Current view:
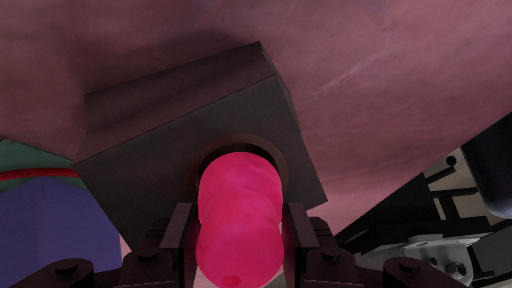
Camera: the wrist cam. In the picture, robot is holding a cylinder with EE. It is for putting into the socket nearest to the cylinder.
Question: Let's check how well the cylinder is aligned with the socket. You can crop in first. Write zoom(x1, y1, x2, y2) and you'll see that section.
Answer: zoom(90, 38, 340, 288)
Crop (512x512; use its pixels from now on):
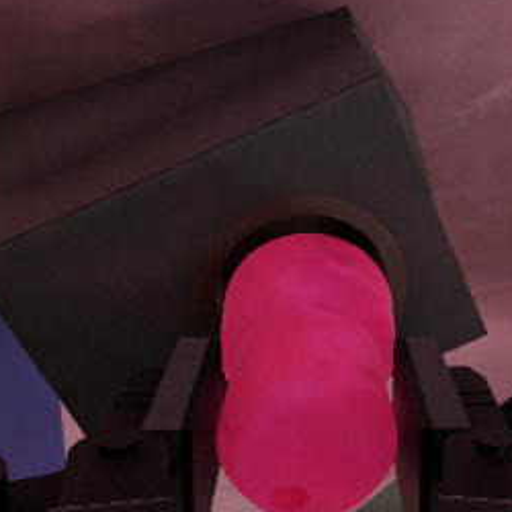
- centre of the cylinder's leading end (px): (308, 304)
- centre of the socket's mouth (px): (303, 292)
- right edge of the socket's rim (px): (387, 274)
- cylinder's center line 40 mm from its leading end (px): (307, 428)
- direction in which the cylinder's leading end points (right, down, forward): [-0.03, -0.42, 0.91]
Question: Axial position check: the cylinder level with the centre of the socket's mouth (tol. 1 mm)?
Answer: no
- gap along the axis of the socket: 7.8 mm
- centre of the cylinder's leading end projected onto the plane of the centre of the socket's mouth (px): (304, 285)
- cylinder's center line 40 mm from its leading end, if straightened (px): (336, 428)
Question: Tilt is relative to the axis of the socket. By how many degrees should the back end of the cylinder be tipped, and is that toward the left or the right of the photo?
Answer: 6.5°, toward the right.
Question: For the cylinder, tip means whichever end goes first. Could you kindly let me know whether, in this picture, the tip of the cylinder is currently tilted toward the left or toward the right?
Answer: The tip is tilted toward the right.
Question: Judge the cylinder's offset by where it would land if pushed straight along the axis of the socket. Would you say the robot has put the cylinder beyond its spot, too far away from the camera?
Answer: No
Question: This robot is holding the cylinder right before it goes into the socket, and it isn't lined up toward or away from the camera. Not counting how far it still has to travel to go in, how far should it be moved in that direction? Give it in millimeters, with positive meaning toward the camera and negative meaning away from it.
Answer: -1.7 mm
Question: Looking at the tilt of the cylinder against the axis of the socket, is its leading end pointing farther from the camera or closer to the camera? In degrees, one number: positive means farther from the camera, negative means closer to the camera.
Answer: 1.5
